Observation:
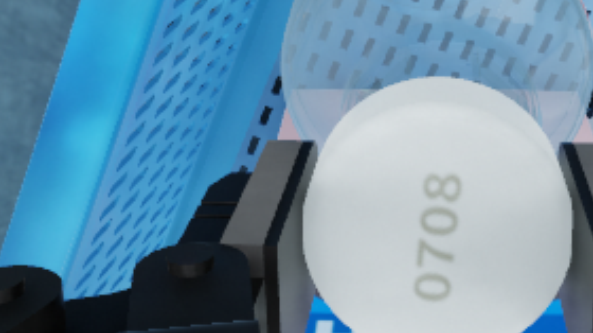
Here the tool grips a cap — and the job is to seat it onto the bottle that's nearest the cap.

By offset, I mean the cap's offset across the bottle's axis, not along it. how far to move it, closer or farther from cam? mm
farther, 2.7 mm
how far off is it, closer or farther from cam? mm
closer, 2.7 mm
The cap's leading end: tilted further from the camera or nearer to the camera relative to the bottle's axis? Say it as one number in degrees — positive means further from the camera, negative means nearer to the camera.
10
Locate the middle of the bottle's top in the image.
(441, 158)
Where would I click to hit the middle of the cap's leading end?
(437, 194)
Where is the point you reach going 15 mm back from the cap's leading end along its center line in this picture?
(437, 233)
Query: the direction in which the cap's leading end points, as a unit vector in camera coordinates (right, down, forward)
[0.03, -0.24, 0.97]
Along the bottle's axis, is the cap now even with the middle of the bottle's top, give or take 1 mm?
No
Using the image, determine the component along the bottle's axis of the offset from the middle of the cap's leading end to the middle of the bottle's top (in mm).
16.1 mm
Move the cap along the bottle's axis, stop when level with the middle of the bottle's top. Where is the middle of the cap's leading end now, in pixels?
(435, 143)
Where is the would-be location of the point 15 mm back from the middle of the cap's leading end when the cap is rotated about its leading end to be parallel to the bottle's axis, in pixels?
(439, 251)
